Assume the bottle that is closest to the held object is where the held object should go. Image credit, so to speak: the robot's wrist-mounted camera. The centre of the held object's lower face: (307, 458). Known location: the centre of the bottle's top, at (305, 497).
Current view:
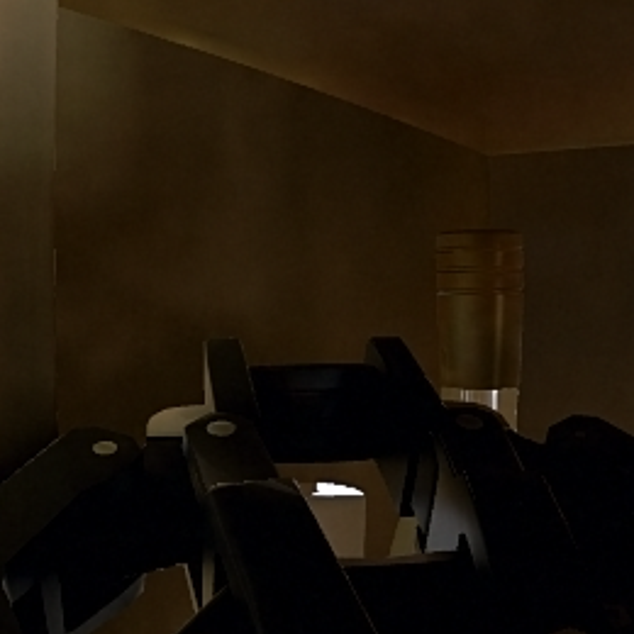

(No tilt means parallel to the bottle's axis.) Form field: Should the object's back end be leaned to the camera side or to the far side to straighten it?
The back end should be leaned 7.9° to the camera side.
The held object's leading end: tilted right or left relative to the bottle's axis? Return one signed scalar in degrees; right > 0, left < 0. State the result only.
+1.1
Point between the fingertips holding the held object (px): (301, 381)
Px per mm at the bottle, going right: 4.8
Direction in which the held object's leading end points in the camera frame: [0.00, 0.99, -0.14]
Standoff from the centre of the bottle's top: 0.82 cm
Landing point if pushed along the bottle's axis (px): (307, 497)
